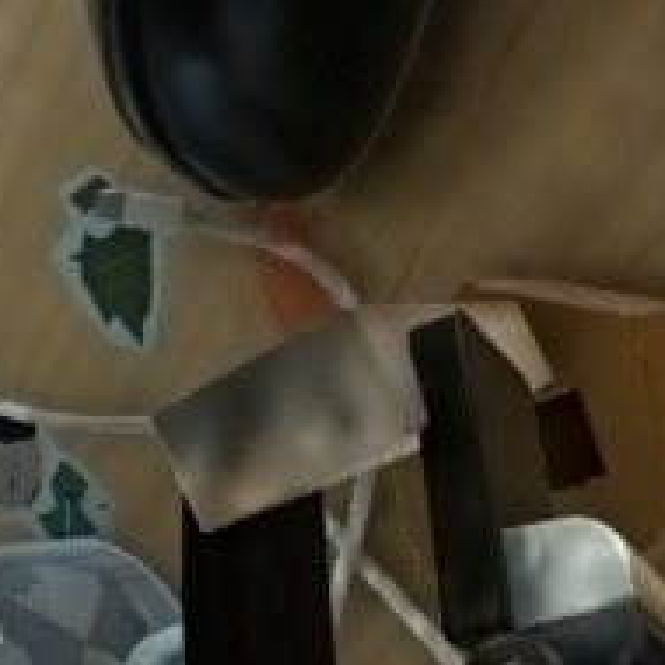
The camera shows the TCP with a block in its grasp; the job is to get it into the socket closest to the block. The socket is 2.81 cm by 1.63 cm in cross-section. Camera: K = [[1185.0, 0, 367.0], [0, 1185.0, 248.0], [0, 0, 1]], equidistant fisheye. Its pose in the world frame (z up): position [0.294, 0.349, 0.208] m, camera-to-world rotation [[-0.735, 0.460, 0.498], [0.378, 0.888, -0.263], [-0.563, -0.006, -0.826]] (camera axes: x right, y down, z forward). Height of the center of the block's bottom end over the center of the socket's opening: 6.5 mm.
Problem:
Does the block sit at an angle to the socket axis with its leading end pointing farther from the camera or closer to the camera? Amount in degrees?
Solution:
farther, 13.8°
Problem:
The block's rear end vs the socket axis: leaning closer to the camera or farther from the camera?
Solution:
closer
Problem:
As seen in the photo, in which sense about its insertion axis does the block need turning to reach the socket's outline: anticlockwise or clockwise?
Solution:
clockwise
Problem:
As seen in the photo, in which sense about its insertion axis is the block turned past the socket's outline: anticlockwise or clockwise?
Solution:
anticlockwise
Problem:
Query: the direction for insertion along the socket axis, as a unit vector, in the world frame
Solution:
[0.00, 0.00, -1.00]
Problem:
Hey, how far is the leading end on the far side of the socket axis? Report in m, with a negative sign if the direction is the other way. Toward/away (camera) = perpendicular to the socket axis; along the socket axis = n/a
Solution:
0.003
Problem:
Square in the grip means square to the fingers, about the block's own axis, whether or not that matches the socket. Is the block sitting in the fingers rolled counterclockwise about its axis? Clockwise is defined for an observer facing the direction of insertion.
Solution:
yes
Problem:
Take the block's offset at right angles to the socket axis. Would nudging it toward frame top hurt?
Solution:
Yes
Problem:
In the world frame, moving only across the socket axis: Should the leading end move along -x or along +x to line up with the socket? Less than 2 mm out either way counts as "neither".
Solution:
neither
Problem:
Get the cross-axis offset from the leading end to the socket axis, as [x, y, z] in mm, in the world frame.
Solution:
[0.3, 14.9, 0.0]
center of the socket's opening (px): (519, 455)
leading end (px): (466, 376)
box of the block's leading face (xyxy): [380, 300, 556, 450]
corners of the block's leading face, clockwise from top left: (380, 373), (515, 300), (556, 379), (418, 450)
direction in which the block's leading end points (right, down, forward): [0.35, 0.04, 0.94]
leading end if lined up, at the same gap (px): (501, 461)
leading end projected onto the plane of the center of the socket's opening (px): (485, 373)
